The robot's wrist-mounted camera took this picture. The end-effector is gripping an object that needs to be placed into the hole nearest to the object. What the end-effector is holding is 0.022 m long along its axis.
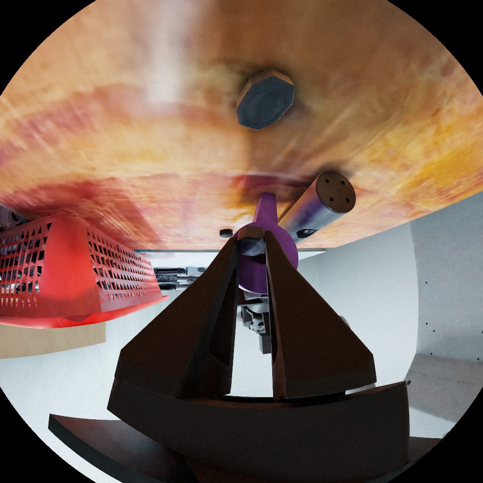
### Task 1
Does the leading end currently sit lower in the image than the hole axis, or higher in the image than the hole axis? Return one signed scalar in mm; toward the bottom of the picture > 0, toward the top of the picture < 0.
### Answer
-2.8

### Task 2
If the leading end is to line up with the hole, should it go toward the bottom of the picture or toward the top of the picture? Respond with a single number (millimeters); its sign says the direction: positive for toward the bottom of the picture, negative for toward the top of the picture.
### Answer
+2.8

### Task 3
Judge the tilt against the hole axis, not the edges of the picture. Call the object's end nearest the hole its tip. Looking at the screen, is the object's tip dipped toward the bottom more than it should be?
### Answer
Yes
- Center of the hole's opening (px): (264, 256)
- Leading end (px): (249, 250)
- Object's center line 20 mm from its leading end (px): (254, 234)
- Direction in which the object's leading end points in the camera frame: [-0.08, 0.42, 0.90]
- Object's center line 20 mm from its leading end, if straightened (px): (254, 243)
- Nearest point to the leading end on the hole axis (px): (265, 255)
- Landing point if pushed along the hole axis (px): (248, 251)
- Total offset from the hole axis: 9.8 mm
